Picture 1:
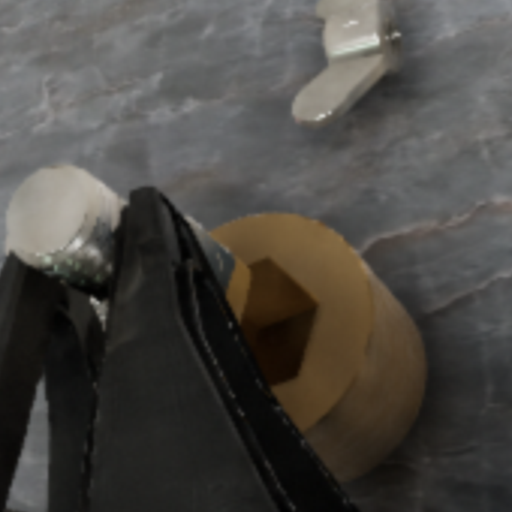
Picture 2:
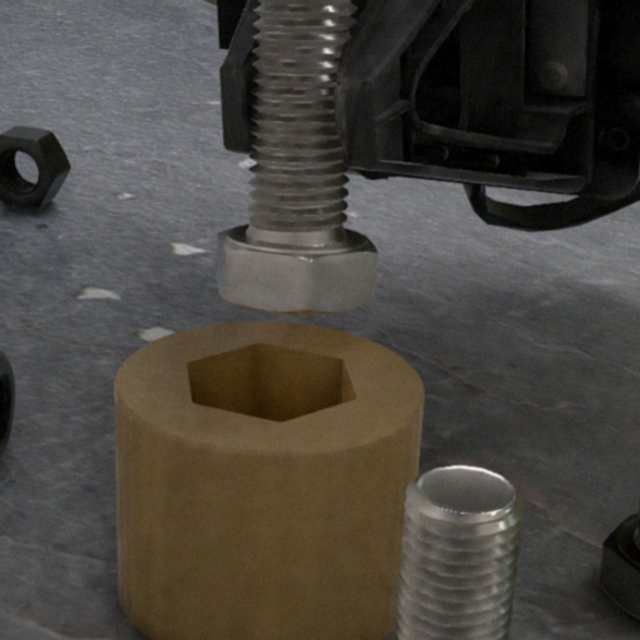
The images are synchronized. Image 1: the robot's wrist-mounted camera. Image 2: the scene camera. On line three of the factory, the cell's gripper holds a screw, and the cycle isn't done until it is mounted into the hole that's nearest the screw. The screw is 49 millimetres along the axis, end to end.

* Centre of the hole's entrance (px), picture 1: (247, 328)
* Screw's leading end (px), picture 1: (186, 299)
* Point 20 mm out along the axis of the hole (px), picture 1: (201, 293)
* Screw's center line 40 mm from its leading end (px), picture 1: (78, 231)
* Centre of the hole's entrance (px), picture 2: (270, 380)
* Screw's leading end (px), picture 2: (294, 297)
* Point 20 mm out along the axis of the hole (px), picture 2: (273, 268)
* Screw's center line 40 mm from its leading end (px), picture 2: (304, 41)
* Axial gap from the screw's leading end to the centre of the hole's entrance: 16.6 mm
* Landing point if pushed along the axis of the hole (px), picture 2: (290, 390)
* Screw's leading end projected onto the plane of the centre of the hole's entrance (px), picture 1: (225, 327)
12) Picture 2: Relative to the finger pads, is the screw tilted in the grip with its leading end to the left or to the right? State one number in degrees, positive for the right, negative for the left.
0
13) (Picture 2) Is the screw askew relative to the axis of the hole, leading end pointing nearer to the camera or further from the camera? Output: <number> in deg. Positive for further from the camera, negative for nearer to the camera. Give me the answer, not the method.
-8
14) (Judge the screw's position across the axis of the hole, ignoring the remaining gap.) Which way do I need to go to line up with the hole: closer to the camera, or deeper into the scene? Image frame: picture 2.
Deeper into the scene.
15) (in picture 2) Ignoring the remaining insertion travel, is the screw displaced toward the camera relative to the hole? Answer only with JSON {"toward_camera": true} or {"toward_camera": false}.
{"toward_camera": true}
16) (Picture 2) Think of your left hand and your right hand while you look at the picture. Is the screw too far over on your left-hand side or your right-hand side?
It's too far over on the right-hand side.
